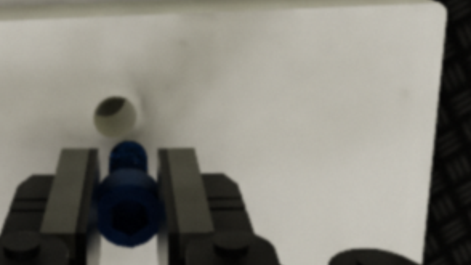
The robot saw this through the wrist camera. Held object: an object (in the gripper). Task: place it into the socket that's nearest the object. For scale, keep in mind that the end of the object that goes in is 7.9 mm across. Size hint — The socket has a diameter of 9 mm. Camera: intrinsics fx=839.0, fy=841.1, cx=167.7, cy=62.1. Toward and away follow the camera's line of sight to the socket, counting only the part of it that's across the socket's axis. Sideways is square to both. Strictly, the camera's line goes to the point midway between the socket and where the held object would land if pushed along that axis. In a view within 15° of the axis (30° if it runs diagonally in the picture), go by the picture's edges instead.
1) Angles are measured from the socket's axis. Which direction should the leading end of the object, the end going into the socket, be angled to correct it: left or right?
left
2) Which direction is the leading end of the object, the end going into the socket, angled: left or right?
right
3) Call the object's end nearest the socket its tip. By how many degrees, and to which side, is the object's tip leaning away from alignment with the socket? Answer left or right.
9 degrees, right
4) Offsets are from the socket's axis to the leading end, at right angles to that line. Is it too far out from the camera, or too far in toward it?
Too far out from the camera, 7.9 mm.
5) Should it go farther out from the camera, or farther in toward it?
Farther in toward the camera, 7.9 mm.
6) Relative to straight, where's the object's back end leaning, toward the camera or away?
It's leaning toward the camera.
